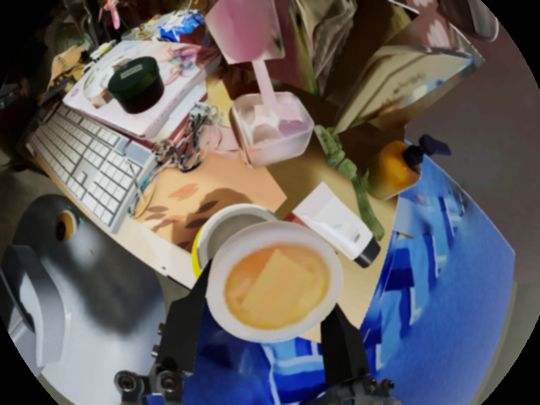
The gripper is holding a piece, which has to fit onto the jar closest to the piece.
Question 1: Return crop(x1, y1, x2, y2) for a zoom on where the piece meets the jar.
crop(150, 135, 420, 405)
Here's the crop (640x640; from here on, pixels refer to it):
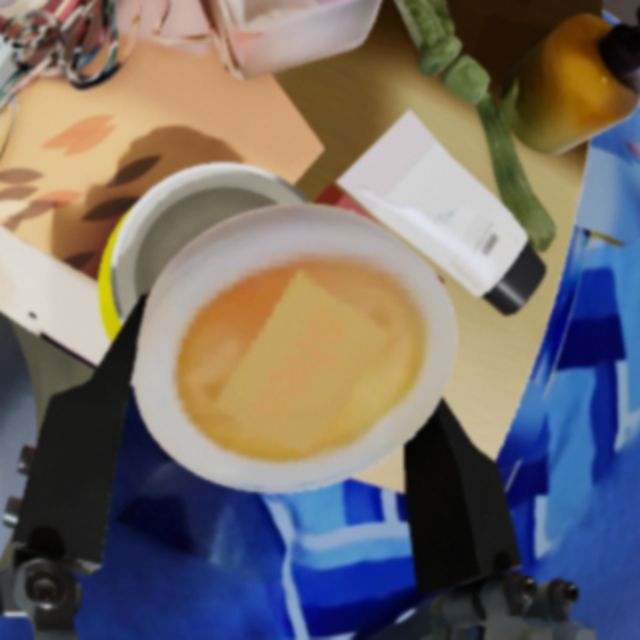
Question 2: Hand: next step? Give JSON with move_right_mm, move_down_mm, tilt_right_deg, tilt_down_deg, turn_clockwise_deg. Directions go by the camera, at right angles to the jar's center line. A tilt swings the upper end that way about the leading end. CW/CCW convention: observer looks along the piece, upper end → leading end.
{"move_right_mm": -15.9, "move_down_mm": -16.9, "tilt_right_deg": -6, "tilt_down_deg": -26, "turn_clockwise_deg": 0}
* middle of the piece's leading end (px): x=291, y=346
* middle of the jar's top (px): x=224, y=275
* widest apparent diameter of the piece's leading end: 294 px
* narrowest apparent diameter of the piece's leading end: 243 px
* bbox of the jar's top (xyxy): [111, 164, 338, 389]
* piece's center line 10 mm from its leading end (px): x=300, y=370
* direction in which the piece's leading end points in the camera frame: [-0.18, -0.17, 0.97]
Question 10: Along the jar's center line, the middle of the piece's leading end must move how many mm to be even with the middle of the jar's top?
Hard to tell when looking along the axis: about 14 to 27 mm. A side view would settle it.
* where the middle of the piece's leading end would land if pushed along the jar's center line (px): x=284, y=339
